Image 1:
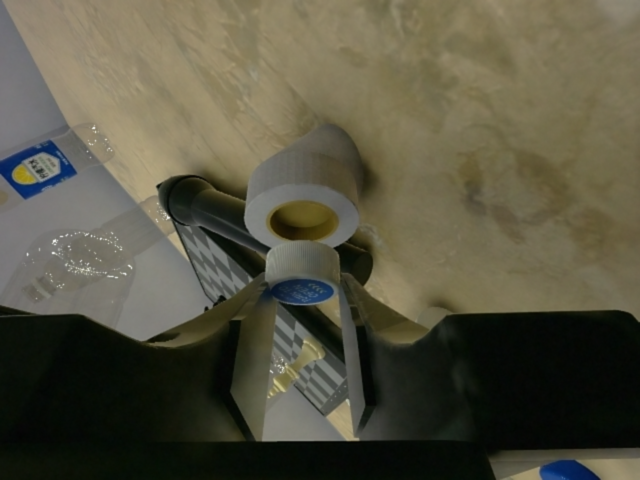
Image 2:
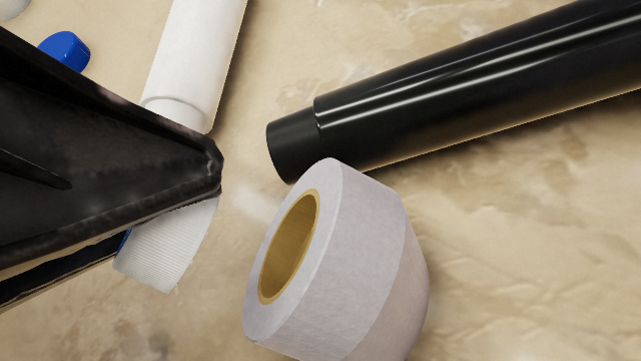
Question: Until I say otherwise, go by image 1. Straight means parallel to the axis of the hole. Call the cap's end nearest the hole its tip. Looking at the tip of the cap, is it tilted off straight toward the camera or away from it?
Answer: Toward
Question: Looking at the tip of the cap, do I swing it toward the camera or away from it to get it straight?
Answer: Away
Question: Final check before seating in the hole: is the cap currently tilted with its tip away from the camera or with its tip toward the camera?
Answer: It is tilted with its tip 2° toward the camera.
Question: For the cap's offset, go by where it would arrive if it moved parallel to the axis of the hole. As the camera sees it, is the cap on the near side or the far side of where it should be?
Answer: the near side
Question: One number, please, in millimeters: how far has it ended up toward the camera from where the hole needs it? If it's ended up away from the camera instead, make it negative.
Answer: +9.0 mm
